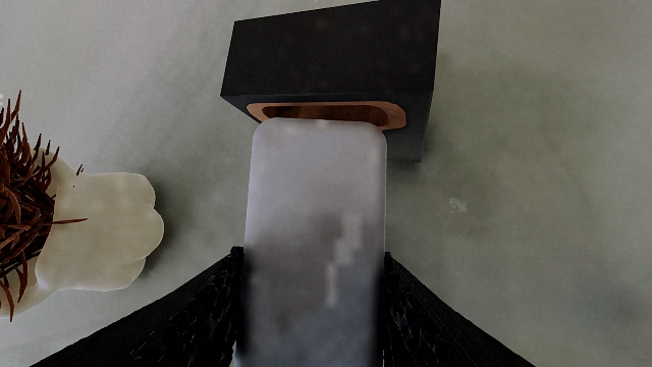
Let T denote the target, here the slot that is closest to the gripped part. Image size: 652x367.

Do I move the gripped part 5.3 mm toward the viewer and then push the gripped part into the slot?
Not yet. That move goes the wrong way. Tilt the gripped part's back end 5° to the left, pivoting on its leading end. Roll it 19° anticlockwise, as seen from its back end. Shift the gripped part 5.3 mm away from the viewer. Then push it straight in.

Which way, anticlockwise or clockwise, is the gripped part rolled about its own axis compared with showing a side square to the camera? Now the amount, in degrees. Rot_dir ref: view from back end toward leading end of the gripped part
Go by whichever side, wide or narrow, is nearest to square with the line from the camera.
1° anticlockwise

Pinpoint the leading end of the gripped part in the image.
(321,122)

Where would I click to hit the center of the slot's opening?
(323,117)

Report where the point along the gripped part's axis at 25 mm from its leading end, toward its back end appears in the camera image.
(318,186)

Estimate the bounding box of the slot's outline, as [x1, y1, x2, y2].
[262, 105, 389, 128]

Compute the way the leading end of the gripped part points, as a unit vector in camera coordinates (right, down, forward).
[0.05, -0.99, 0.12]

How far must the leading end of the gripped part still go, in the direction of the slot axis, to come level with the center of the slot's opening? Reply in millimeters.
4.1 mm

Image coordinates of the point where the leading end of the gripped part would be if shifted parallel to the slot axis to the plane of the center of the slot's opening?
(322,112)

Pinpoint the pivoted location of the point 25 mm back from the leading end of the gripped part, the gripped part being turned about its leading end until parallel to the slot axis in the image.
(312,186)

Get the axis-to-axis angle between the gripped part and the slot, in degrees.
5
